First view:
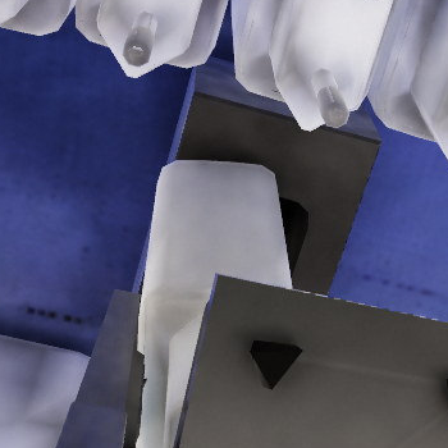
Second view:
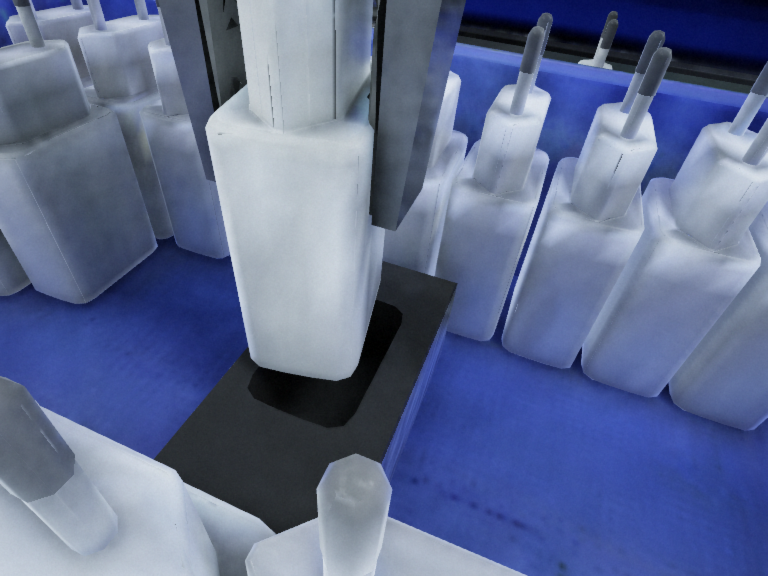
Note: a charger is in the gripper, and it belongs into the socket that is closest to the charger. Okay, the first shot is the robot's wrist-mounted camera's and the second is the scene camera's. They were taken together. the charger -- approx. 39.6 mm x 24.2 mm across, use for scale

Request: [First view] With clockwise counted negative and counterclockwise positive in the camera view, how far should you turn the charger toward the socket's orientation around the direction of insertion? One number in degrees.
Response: -12°
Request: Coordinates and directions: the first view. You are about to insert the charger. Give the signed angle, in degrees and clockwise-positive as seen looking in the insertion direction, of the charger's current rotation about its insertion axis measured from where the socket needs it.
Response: -12°
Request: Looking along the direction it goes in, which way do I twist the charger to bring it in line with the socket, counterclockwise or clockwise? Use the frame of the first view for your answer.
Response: Twist it 12° clockwise.
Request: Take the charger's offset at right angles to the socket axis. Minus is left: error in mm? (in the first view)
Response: -3.9 mm
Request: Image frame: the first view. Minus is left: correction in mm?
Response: 3.9 mm
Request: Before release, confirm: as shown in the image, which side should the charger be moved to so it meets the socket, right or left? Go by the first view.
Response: Right
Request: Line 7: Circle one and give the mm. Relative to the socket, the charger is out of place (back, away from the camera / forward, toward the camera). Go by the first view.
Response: Forward, toward the camera, 7.9 mm
